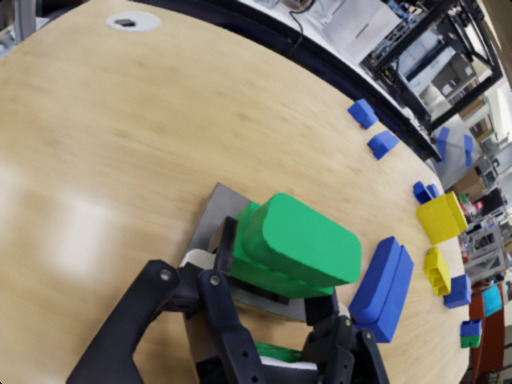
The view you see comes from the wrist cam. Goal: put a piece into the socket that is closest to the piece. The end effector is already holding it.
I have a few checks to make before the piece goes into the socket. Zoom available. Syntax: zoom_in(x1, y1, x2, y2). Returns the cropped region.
zoom_in(140, 180, 330, 370)
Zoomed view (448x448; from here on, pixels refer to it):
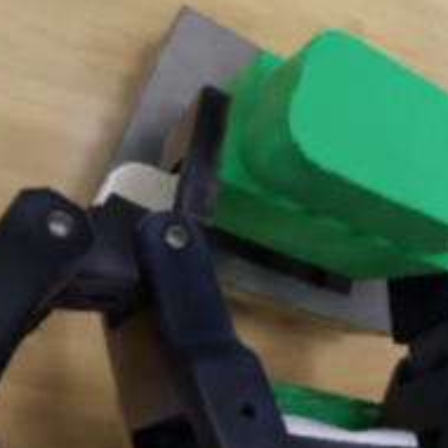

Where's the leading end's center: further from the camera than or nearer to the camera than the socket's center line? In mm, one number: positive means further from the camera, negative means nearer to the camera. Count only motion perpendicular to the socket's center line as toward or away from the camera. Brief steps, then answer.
Leading end at [285, 197], socket at [271, 209]
Gap along the axis ≈ 3.2 mm
Pushed straight in, it lands at [280, 199]
Its miss has a component of 11.2 px further from the camera
Scale that way ≈ 3.07 px/mm
Offset = 11.2 / 3.07 = 3.6 mm
Answer: 3.6

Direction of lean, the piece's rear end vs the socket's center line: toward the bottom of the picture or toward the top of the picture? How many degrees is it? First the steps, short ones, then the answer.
Leading end at [285, 197]
50 mm back along its center line: [402, 154]
If it were straight, that would be at [404, 155]
The difference has a component of 1.8 px toward the top of the picture
At about 4.82 px/mm, that's 1.8 / 4.82 = 0.4 mm
Its rear end leans asin(0.4 / 50) = 0° that way
Answer: 0°
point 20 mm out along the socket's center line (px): [308, 198]
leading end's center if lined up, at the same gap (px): [277, 208]
